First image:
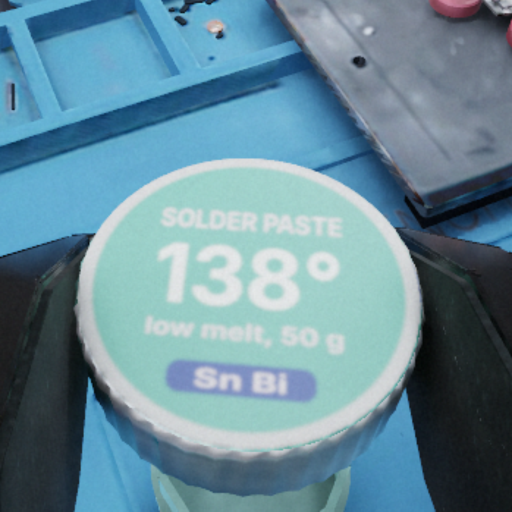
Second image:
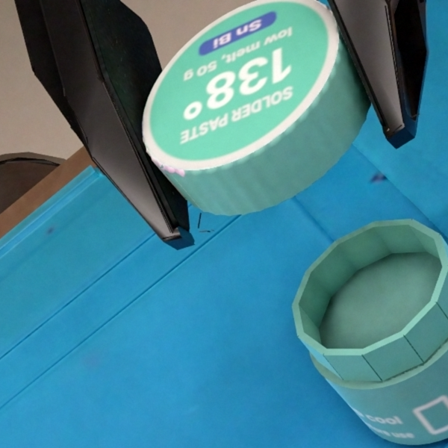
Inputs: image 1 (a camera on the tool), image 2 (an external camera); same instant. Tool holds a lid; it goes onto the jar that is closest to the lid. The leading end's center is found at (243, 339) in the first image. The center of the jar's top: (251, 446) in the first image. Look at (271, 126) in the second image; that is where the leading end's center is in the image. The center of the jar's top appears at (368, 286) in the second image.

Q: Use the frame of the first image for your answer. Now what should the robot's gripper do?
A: Tilt the lid's tail end 2.1° nearer to the camera, pivoting on its leading end. Move the lid 2 mm to the right and 2 mm further from the camera. Then push it straight on.
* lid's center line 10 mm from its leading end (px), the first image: (246, 295)
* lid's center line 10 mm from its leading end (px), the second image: (242, 88)
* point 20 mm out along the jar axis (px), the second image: (319, 219)
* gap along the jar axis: 42 mm
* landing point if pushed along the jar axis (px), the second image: (379, 275)
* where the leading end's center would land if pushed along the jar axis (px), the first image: (236, 454)
